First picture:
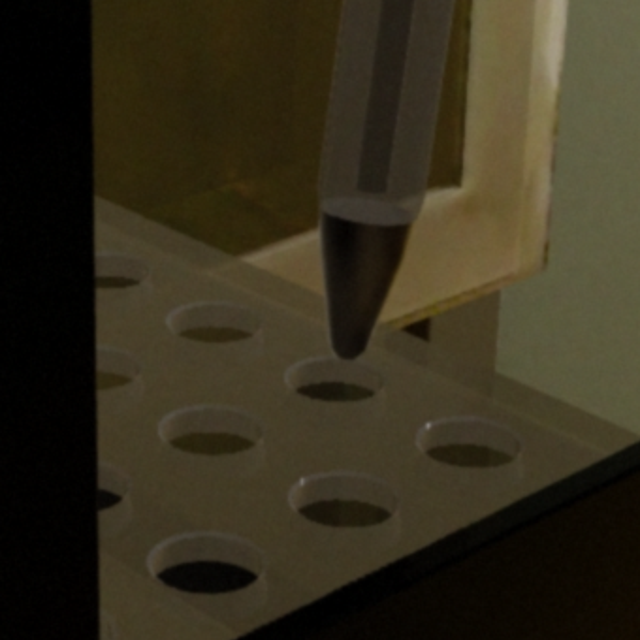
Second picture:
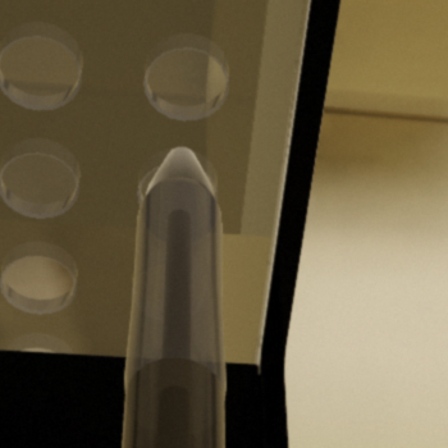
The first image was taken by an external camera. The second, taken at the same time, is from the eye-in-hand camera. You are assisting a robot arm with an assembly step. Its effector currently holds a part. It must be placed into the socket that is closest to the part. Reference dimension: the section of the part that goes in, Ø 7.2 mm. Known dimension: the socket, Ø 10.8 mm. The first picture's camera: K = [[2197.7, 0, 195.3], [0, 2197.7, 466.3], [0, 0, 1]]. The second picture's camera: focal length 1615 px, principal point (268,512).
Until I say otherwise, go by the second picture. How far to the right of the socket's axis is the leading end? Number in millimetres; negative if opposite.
-0.6
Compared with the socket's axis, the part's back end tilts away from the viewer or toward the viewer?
Toward
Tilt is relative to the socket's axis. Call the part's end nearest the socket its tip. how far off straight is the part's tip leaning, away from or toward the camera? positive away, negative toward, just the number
+10°
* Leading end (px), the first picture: (346,356)
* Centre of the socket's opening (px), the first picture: (345,499)
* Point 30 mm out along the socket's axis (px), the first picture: (354,229)
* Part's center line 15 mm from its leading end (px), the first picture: (367,210)
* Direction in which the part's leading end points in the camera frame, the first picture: [-0.11, 0.92, 0.37]
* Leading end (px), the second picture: (181,156)
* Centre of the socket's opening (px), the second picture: (186,84)
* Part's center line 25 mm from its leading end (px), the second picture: (178,253)
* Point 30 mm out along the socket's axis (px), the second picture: (185,224)
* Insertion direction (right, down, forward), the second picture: [-0.03, -0.76, 0.65]
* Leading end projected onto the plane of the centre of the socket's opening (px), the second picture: (182,83)
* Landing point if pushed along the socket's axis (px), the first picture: (341,497)
